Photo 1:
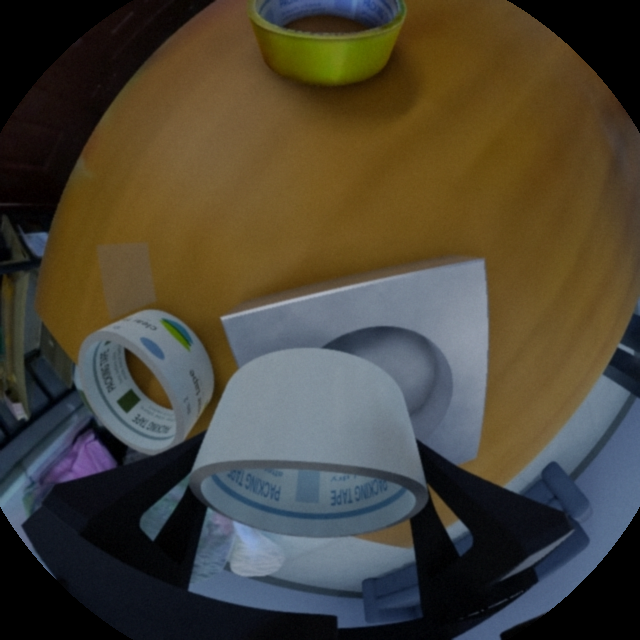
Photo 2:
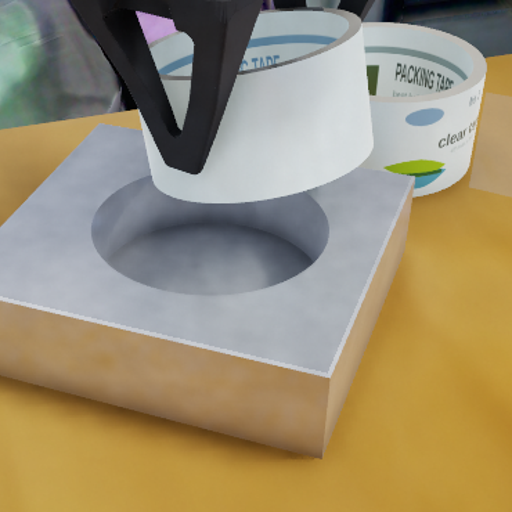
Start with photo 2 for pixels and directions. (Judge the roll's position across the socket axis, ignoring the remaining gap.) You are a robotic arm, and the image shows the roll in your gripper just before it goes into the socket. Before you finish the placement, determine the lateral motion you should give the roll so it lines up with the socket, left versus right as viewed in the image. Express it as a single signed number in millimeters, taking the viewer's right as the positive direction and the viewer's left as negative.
-18.8 mm
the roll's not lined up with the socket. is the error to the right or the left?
to the right
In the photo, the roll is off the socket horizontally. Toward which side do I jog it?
The left side
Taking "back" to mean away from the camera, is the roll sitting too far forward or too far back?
too far back
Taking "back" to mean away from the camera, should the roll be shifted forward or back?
forward
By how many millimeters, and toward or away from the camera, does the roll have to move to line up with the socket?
26.2 mm toward the camera.
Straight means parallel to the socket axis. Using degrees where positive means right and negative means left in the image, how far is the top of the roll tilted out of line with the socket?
-10°
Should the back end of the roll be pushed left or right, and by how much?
Right, 10°
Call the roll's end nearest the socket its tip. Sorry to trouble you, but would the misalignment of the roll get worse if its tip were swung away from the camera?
No
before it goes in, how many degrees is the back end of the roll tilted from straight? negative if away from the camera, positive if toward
-8°
